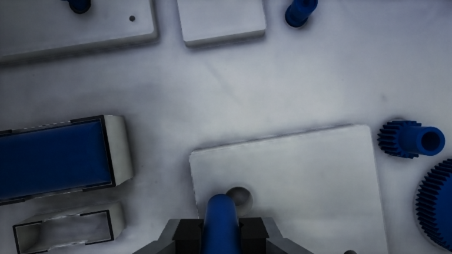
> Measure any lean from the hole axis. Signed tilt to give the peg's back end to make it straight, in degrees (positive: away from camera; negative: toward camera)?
-4°

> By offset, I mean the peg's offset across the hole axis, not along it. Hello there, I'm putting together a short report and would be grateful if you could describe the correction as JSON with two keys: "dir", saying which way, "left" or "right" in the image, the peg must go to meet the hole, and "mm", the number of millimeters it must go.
{"dir": "right", "mm": 10.0}

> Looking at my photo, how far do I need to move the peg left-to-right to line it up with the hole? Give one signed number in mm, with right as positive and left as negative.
+10.0 mm

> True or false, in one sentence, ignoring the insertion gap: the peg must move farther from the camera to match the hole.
False, it must not move farther from the camera.

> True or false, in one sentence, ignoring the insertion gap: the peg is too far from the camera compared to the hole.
True, it is too far from the camera.

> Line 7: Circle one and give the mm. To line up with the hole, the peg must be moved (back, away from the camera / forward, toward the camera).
Forward, toward the camera, 1.7 mm
